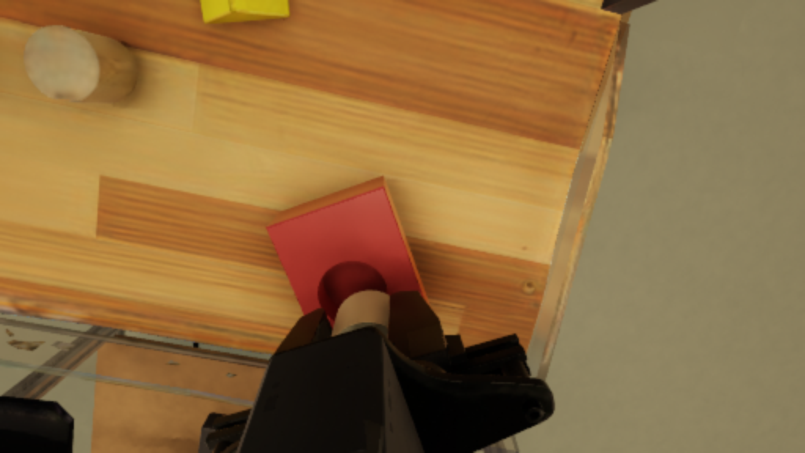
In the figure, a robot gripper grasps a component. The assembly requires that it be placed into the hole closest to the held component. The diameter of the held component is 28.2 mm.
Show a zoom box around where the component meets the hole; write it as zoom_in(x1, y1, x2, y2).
zoom_in(280, 190, 470, 380)
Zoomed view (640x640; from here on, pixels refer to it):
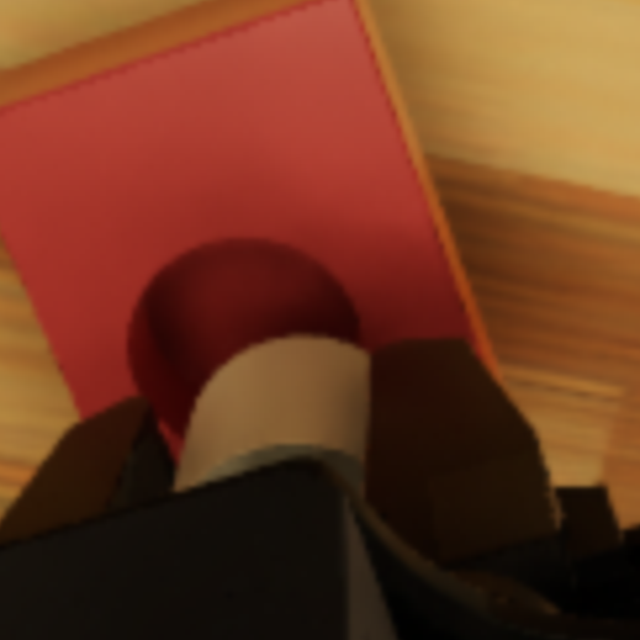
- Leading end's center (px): (305, 443)
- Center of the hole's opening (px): (245, 348)
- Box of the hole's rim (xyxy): [127, 238, 362, 455]
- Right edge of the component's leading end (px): (420, 454)
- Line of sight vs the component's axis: 25.7 degrees
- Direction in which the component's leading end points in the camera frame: [-0.03, -0.24, 0.97]
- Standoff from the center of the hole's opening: 18.0 mm
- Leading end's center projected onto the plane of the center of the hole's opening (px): (308, 382)

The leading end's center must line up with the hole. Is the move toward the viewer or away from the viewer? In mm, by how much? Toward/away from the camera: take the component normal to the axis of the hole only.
Toward, 3.8 mm
